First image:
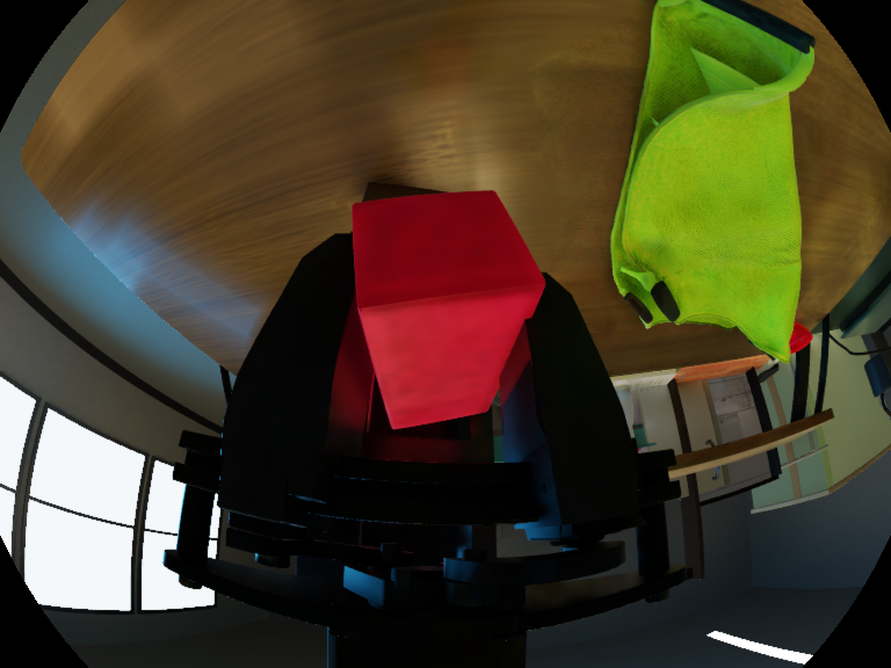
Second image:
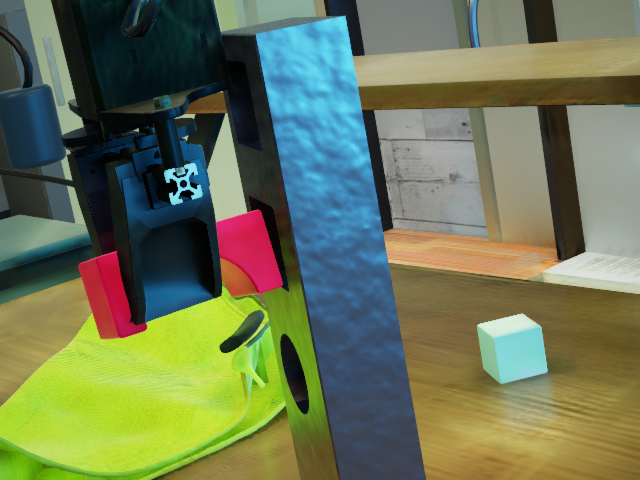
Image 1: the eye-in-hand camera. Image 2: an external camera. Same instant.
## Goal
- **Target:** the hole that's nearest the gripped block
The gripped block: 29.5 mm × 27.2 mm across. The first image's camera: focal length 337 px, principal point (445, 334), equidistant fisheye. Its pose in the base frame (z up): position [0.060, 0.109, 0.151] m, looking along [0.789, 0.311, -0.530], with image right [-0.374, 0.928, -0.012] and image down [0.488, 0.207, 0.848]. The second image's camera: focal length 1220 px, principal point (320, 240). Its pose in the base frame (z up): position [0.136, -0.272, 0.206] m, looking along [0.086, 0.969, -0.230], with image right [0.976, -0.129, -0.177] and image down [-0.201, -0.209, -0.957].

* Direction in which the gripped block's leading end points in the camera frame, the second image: [0.88, -0.27, 0.39]
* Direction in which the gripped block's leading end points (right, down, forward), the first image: [-0.05, 0.54, 0.84]
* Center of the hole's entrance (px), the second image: (268, 242)
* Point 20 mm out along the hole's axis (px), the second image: (213, 256)
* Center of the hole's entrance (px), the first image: (420, 392)

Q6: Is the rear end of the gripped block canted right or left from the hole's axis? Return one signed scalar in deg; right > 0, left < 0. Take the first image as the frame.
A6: -8

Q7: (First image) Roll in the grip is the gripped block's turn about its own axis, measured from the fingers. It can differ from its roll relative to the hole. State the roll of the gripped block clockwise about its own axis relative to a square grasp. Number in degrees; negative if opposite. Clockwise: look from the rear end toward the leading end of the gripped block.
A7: -13
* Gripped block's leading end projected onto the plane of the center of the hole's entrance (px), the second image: (267, 248)
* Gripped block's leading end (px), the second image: (258, 250)

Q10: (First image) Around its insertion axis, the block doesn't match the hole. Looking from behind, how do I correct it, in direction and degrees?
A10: Clockwise by 13°

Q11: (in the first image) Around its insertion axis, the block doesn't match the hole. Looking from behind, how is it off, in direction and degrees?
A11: Counter-clockwise by 13°
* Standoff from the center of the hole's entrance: 3.4 mm
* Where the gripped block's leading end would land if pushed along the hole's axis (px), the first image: (430, 385)

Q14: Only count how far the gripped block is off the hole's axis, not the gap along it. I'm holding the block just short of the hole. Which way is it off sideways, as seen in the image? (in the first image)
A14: Right.

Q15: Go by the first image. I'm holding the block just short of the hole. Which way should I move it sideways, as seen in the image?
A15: Left.
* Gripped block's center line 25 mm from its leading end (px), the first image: (433, 339)
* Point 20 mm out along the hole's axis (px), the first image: (430, 365)
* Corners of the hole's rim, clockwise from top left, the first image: (375, 347), (468, 356), (470, 440), (366, 433)

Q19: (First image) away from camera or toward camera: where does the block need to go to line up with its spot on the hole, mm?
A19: toward camera, 3.3 mm
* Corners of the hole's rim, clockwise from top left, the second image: (248, 195), (273, 207), (289, 292), (264, 274)
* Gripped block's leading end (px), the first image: (431, 381)
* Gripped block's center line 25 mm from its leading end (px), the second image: (192, 271)

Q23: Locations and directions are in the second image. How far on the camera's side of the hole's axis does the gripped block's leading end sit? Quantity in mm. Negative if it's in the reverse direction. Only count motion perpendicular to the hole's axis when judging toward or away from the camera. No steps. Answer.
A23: -3.4

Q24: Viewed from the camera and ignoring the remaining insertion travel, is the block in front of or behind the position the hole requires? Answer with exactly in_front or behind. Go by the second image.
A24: behind

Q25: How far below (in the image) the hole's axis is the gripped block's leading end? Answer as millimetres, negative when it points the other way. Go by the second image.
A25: 1.8

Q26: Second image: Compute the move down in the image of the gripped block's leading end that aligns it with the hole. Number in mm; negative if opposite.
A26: -1.8
